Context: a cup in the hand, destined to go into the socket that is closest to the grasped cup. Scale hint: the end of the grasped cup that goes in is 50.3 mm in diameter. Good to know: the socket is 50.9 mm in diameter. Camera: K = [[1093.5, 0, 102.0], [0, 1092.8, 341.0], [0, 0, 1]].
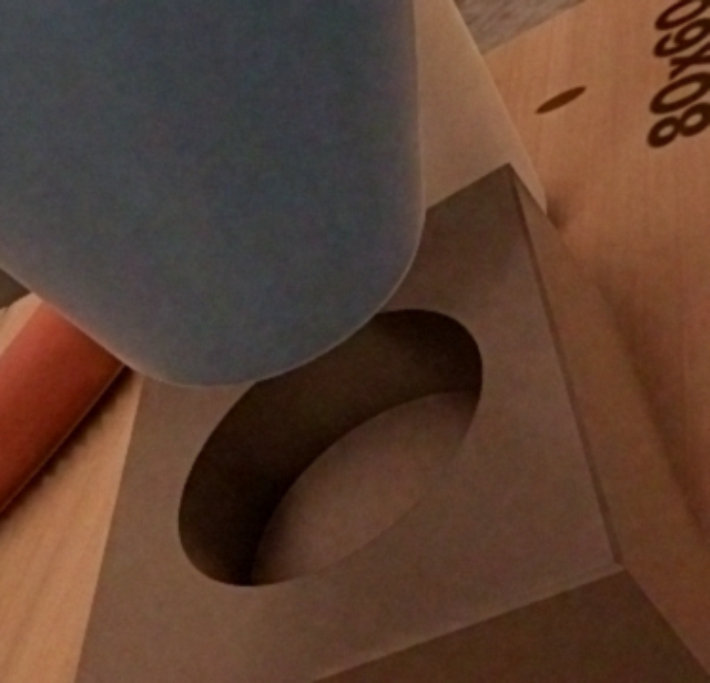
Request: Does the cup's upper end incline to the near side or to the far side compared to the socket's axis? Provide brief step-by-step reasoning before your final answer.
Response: If it were straight, the cup would be seen about 67° from end-on
It's seen about 52° from end-on
Its upper end leans 67 - 52 = 15° to the near side, so its bottom points to the far side
So: Near side
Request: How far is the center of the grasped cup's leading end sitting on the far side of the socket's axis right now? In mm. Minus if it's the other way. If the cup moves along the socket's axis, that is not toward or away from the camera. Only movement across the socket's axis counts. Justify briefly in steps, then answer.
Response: Bottom at (260, 264), socket at (318, 438)
Gap along the axis ≈ 29.9 mm
Pushed straight in, it lands at (391, 419)
Its miss has a component of 31.8 px to the near side
Scale that way ≈ 3.98 px/mm
Offset = 31.8 / 3.98 = 8.0 mm
So: -8.0
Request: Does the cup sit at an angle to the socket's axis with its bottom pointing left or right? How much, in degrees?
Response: 8° left
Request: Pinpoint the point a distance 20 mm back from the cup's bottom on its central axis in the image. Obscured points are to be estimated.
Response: (194, 143)
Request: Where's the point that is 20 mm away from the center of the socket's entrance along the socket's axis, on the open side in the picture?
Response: (234, 343)
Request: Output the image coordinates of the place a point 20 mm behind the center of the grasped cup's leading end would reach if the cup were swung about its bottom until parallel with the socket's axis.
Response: (160, 145)
